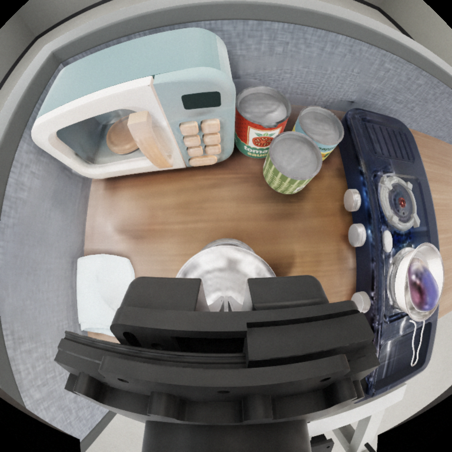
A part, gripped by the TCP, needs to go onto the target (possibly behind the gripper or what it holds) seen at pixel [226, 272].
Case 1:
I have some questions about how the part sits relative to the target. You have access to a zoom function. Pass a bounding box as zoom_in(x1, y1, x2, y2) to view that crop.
zoom_in(110, 210, 310, 410)
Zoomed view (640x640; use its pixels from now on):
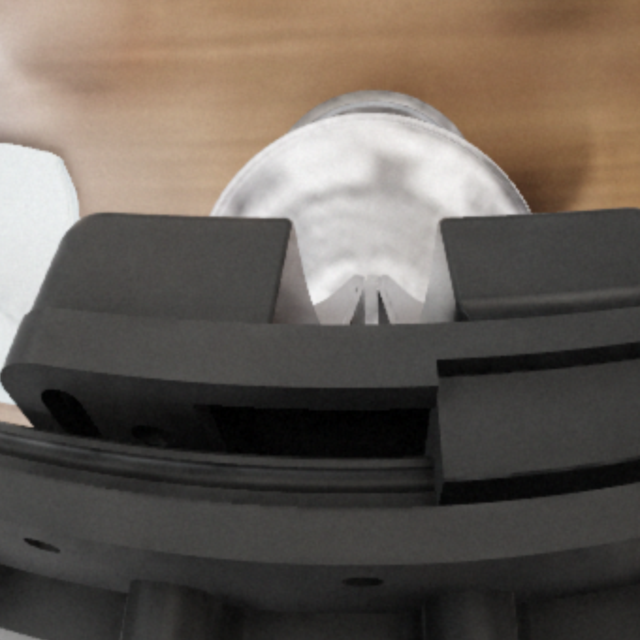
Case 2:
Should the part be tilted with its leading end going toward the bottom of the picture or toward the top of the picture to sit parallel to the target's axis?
down
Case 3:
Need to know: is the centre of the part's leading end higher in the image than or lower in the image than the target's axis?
lower
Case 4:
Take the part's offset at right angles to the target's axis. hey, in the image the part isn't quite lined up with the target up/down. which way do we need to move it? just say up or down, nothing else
up
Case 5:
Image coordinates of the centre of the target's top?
(373, 198)
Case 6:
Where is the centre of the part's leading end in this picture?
(373, 289)
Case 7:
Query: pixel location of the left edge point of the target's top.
(263, 197)
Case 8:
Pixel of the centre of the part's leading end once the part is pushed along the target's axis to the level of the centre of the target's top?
(374, 278)
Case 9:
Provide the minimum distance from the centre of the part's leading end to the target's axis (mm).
24 mm
